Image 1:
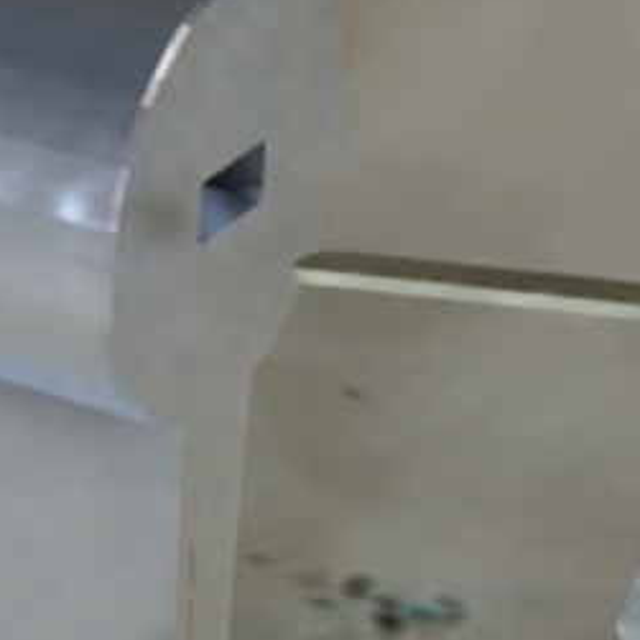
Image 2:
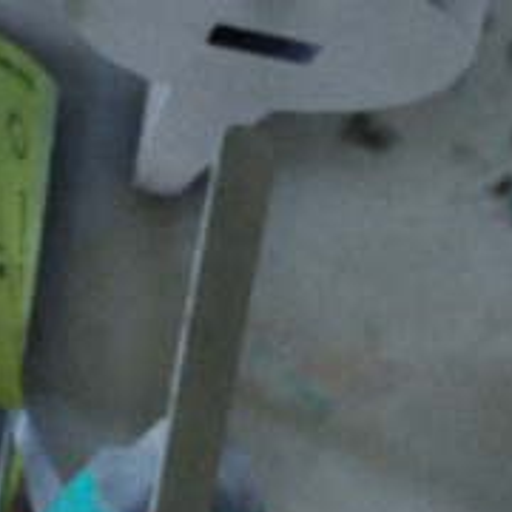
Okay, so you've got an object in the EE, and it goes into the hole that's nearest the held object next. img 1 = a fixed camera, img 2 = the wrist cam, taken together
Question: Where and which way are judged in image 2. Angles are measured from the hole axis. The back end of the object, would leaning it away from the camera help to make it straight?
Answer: Yes
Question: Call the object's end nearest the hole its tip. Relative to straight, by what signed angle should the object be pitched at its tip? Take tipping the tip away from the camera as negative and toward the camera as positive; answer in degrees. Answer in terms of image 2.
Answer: +10°
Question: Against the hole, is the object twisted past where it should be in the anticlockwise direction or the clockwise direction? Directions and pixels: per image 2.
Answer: clockwise
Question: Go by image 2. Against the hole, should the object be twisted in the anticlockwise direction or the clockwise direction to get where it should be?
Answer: anticlockwise
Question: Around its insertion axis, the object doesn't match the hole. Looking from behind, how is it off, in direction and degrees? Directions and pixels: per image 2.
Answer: Clockwise by 8°
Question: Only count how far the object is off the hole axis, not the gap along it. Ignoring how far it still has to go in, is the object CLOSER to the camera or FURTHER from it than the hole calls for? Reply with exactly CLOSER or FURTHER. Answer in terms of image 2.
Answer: FURTHER
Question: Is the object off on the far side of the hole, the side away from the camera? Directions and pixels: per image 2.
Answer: Yes
